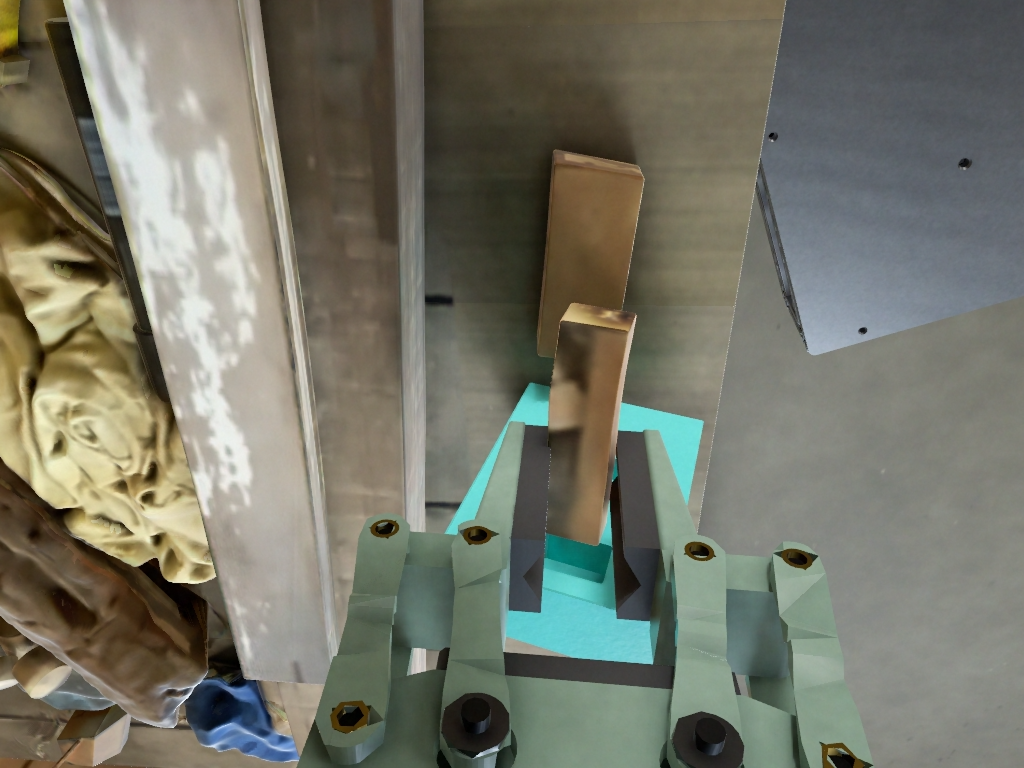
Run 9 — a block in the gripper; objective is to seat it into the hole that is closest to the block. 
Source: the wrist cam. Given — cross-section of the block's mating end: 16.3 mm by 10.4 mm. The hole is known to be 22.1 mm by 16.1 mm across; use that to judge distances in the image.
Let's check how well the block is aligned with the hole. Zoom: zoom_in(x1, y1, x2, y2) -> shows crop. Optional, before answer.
zoom_in(430, 370, 720, 660)
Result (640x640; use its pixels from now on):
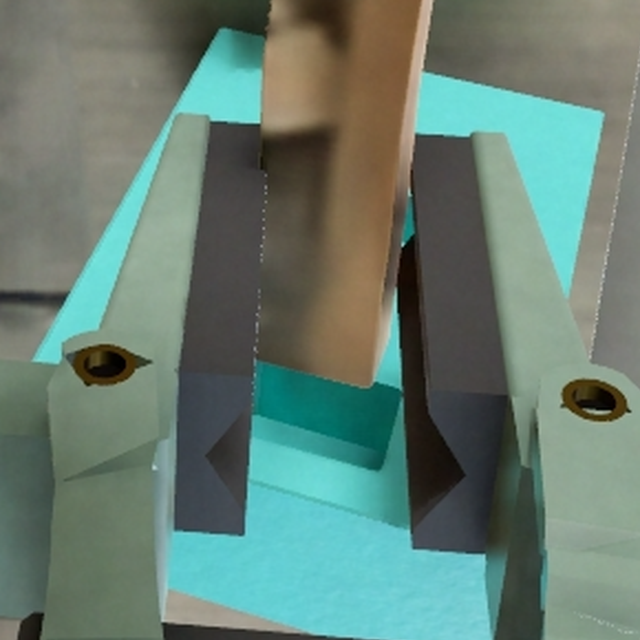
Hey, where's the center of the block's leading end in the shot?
(322,351)
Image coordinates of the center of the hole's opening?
(316,408)
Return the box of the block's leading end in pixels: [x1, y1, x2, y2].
[252, 310, 391, 396]
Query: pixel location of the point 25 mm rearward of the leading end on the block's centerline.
(335,208)
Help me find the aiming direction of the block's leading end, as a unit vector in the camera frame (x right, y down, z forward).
[-0.01, 0.82, 0.57]
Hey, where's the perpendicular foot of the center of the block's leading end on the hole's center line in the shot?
(325,337)
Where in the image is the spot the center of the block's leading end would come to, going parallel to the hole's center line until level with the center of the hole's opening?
(313,422)
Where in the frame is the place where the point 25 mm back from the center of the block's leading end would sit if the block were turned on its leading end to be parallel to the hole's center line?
(339,209)
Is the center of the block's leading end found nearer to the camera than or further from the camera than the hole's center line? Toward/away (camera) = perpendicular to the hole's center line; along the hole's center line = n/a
nearer
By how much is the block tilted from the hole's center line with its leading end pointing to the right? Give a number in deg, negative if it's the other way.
+1
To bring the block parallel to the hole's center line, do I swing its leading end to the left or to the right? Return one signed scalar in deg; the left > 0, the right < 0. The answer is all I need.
+1
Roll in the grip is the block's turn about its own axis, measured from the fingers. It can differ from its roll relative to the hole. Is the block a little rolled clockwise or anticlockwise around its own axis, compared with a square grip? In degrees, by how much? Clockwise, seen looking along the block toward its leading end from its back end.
16° clockwise
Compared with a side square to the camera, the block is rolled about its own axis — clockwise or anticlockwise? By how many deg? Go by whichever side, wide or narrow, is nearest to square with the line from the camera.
13° clockwise
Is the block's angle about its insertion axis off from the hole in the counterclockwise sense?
No.
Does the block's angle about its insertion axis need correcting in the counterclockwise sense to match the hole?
Yes.
